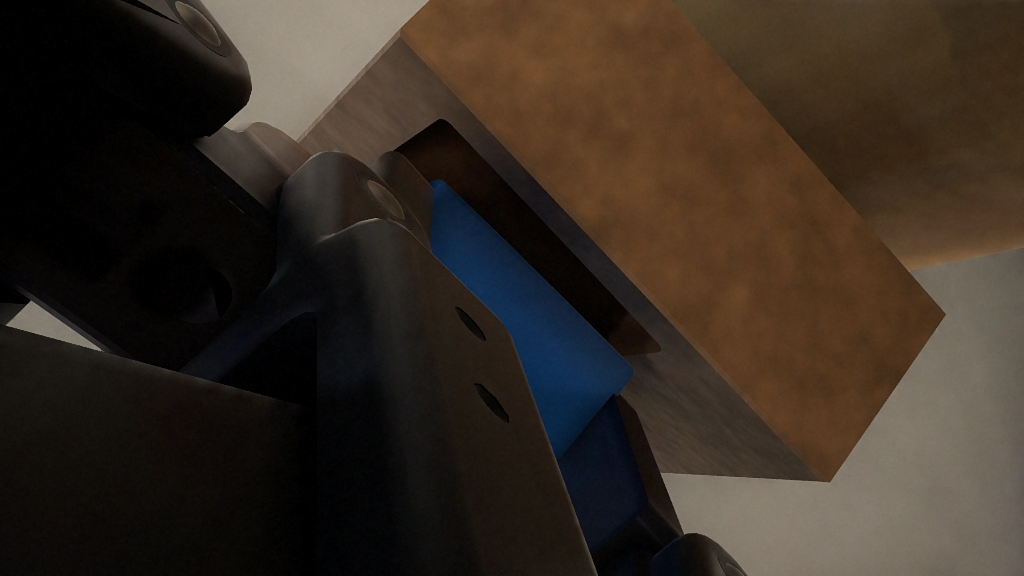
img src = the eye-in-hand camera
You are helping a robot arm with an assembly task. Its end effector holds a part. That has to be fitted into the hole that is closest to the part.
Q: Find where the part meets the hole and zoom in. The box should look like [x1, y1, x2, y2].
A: [300, 0, 840, 540]
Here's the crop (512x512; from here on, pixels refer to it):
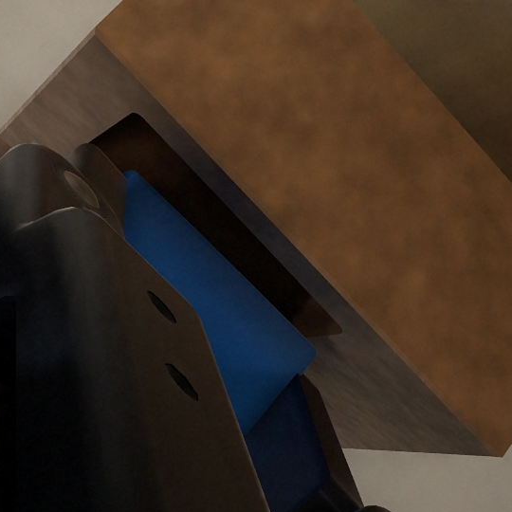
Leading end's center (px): [204, 271]
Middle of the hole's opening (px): [208, 236]
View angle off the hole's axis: 68 degrees
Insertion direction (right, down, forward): [0.62, -0.70, 0.35]
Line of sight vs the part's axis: 66 degrees
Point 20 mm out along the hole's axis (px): [105, 352]
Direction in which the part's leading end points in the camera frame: [0.61, -0.68, 0.41]
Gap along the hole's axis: 2.3 mm
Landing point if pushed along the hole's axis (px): [216, 259]
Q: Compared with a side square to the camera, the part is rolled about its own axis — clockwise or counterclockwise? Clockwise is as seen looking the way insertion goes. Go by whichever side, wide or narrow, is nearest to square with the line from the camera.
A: Clockwise
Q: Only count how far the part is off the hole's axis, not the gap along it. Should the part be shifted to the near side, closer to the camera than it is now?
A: Yes
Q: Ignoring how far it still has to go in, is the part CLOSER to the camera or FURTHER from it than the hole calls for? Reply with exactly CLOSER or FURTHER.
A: FURTHER
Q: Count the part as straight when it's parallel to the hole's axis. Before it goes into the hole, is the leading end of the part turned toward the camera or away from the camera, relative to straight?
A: away
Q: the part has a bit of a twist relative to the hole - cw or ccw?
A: ccw
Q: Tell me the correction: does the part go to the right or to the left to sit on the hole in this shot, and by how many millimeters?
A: To the left, 2.6 millimeters
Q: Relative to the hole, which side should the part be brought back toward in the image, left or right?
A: Left
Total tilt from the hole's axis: 3 degrees
